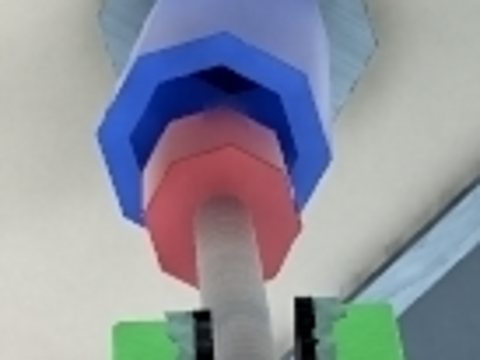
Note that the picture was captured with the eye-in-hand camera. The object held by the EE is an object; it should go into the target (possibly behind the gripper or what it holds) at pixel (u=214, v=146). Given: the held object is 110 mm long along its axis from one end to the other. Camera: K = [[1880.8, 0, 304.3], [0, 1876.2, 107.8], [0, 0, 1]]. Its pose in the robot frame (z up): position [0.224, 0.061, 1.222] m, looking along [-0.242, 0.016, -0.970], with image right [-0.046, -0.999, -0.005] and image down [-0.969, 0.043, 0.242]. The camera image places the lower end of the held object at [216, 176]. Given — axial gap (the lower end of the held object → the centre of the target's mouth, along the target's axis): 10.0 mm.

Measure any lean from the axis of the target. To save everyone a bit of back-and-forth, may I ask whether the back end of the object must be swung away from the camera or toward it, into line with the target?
Away

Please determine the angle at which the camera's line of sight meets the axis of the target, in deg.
15°

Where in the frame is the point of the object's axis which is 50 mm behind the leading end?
[233, 299]

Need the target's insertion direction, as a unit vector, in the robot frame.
[0.00, 0.00, -1.00]

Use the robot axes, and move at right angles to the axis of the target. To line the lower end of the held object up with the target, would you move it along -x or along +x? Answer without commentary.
+x

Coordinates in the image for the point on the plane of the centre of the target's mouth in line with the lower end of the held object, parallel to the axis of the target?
[220, 156]

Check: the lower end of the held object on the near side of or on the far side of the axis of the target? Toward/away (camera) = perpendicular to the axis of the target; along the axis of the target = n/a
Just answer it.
Far side

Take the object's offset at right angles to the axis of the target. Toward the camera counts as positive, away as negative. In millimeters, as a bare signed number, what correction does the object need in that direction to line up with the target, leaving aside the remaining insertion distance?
1.2

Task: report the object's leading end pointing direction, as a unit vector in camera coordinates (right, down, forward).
[-0.08, -0.22, 0.97]

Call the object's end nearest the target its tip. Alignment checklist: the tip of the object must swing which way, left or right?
right

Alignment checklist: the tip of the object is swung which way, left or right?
left

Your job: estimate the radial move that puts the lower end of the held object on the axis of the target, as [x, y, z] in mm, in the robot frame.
[1.4, 0.8, 0.0]

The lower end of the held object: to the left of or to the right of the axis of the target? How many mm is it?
Right, 1.1 mm

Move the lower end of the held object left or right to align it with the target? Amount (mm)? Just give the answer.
Left, 1.1 mm

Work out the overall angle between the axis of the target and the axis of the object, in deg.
5°

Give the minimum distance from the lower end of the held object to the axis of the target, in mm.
1.6 mm
